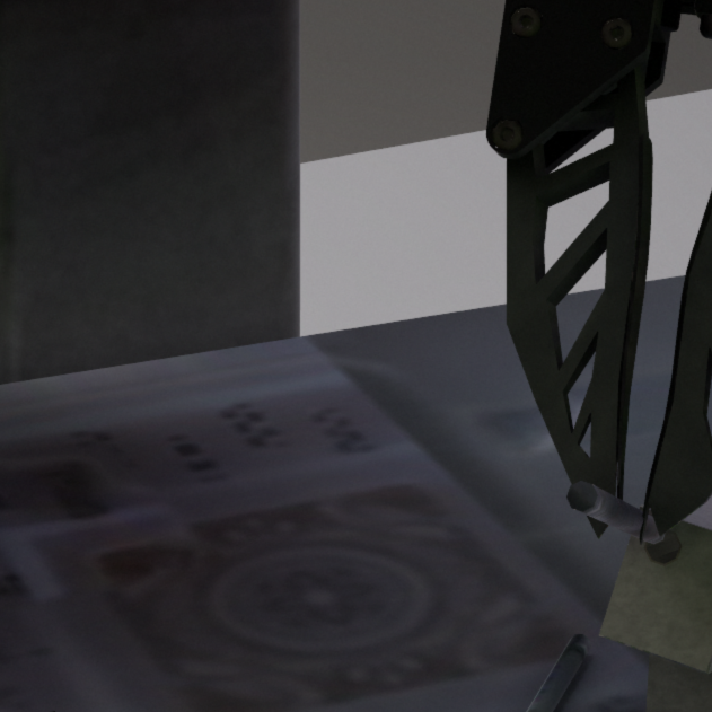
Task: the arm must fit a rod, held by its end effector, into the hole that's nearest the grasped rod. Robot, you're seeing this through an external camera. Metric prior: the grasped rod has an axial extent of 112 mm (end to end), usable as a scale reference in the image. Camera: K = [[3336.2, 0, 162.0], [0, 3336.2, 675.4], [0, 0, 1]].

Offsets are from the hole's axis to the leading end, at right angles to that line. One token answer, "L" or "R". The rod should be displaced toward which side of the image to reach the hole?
R
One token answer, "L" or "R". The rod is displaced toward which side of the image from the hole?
L
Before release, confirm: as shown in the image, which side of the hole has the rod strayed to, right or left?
Left
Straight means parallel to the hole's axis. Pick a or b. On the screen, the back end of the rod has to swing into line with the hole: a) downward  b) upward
a
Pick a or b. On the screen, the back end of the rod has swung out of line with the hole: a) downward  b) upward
b
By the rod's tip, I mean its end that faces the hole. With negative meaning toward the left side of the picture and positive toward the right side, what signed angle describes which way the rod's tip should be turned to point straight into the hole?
+7.5°
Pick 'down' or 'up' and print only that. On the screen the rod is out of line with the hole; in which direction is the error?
up
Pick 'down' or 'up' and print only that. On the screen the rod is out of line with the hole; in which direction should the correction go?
down
